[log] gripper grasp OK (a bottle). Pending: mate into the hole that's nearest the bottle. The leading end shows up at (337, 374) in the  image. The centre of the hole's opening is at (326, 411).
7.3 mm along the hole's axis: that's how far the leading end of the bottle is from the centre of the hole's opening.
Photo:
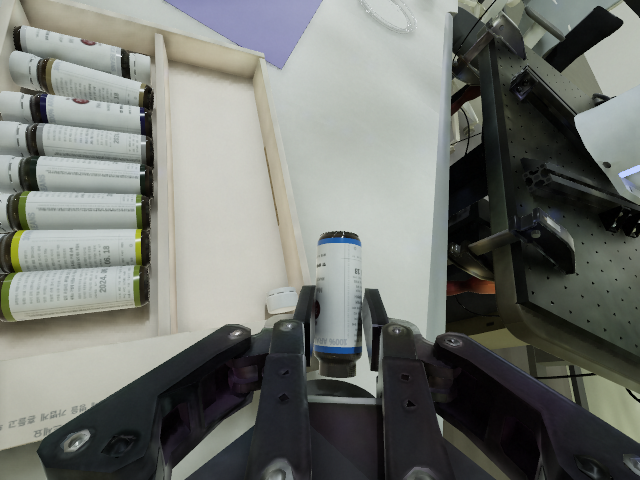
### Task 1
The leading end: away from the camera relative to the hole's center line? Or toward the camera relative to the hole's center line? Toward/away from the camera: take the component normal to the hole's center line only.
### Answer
Away
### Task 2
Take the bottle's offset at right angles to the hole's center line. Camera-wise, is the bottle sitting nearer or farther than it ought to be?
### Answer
farther
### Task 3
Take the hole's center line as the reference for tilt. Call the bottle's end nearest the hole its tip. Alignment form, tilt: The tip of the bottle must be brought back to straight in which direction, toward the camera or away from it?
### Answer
The tip must be brought back 19° away from the camera.
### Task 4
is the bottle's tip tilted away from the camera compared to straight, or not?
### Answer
no
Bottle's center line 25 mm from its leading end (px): (338, 321)
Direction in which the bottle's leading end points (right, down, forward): [-0.03, 0.97, -0.25]
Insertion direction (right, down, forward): [-0.01, 1.00, 0.08]
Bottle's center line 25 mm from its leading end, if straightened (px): (338, 324)
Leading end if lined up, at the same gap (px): (326, 394)
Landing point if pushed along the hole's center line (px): (337, 388)
